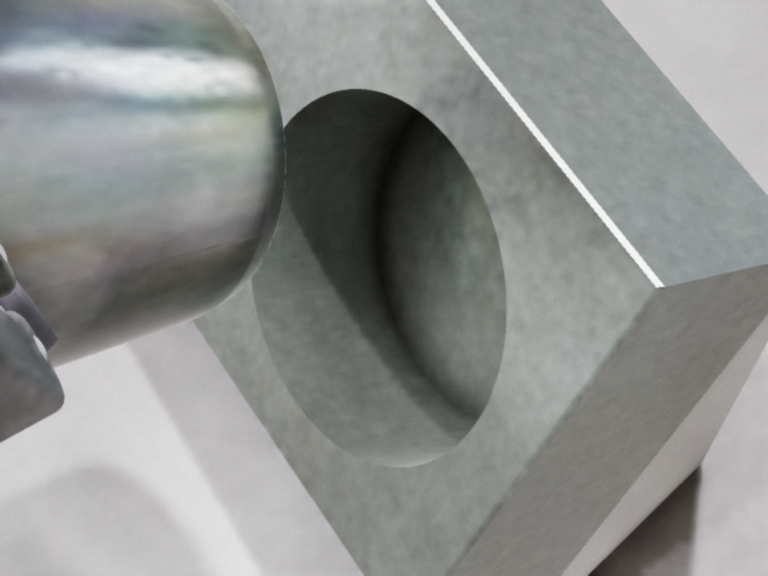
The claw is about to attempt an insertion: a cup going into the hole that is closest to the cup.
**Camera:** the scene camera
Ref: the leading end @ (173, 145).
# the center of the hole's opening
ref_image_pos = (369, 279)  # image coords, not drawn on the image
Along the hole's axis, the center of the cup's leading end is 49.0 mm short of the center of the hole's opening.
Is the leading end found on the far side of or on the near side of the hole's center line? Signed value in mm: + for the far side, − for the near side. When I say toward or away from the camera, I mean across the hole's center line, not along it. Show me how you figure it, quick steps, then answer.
Leading end at (173, 145), hole at (369, 279)
Gap along the axis ≈ 49.0 mm
Pushed straight in, it lands at (380, 118)
Its miss has a component of 36.3 px to the near side
Scale that way ≈ 3.45 px/mm
Offset = 36.3 / 3.45 = 10.5 mm
Final answer: -10.5

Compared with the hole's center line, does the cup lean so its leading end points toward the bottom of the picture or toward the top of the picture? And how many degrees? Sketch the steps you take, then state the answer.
Leading end at (173, 145)
30 mm back along its center line: (34, 159)
If it were straight, that would be at (29, 164)
The difference has a component of 4.3 px toward the top of the picture
At about 6.04 px/mm, that's 4.3 / 6.04 = 0.7 mm
Its rear end leans asin(0.7 / 30) = 1° that way, so its leading end points toward the bottom of the picture
Final answer: 1 degree down

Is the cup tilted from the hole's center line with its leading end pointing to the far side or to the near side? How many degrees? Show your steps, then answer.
If it were straight, the cup would be seen about 53° from end-on
It's seen about 50° from end-on
Its rear end leans 53 - 50 = 3° to the near side, so its leading end points to the far side
Final answer: 3 degrees to the far side

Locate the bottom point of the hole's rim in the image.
(401, 467)

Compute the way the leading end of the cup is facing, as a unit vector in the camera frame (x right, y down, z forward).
[0.70, -0.12, 0.70]

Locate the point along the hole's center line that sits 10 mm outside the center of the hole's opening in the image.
(331, 287)
